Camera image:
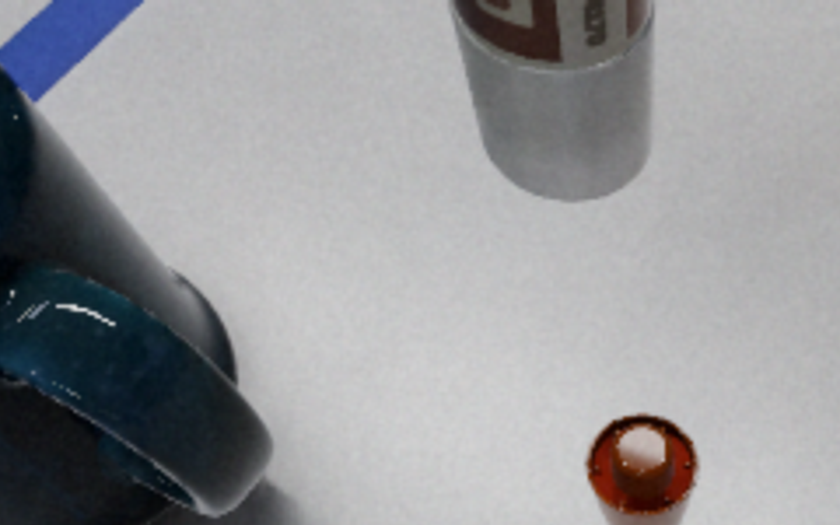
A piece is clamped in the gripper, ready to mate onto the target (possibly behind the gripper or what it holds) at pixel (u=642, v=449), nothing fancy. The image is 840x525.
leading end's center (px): (569, 132)
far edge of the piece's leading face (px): (564, 64)
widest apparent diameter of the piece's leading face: 174 px
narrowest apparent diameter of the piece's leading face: 138 px
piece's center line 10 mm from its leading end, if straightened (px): (559, 51)
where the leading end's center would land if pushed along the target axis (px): (600, 397)

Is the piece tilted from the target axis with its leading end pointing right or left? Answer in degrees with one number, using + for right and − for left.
0

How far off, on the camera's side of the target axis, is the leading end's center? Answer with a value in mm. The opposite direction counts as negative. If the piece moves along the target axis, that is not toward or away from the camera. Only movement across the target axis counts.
-9.8

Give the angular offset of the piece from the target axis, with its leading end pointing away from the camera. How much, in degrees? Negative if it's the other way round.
+2
